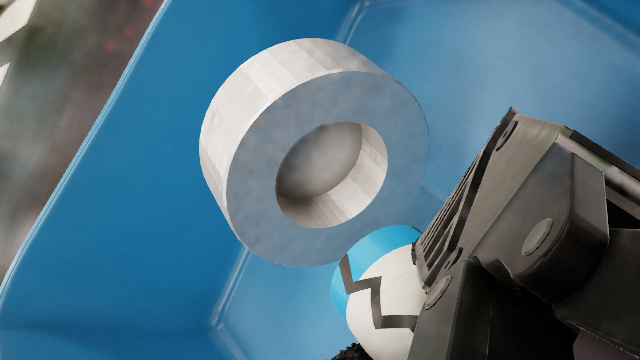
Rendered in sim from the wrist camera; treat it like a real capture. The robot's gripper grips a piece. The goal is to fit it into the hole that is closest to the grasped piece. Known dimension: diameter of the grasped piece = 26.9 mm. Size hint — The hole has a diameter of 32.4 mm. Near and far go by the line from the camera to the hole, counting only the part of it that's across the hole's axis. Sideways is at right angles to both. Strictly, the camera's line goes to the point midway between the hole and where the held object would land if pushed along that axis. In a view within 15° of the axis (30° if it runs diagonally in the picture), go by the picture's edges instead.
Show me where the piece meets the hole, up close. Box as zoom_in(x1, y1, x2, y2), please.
zoom_in(160, 0, 520, 360)
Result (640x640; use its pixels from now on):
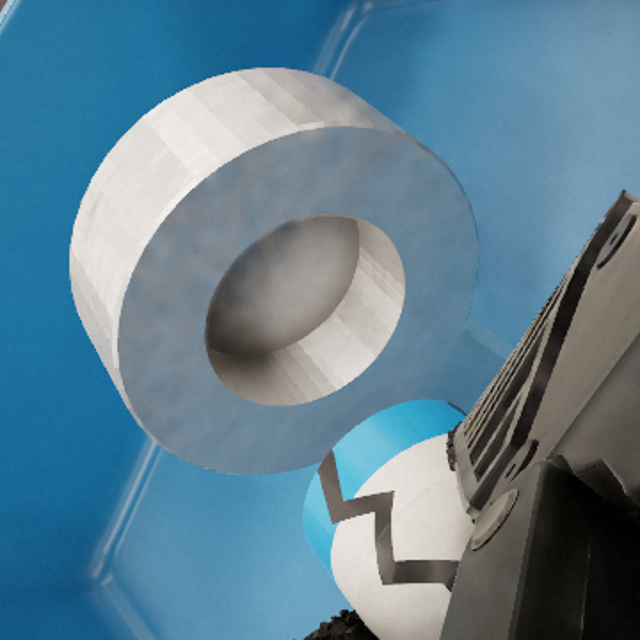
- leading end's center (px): (394, 486)
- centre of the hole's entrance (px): (308, 313)
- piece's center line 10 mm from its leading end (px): (435, 533)
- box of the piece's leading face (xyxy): [301, 398, 480, 569]
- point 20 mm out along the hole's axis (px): (370, 385)
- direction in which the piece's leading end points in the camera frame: [-0.43, -0.47, 0.77]
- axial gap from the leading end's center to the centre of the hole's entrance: 31 mm
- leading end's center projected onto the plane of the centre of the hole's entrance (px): (297, 365)
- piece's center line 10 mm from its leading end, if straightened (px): (432, 535)

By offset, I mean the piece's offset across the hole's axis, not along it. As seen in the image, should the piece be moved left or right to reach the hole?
Right

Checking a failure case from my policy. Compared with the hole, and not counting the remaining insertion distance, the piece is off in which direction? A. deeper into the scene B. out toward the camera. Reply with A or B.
A

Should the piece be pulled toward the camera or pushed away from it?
pulled
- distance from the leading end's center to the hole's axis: 9 mm
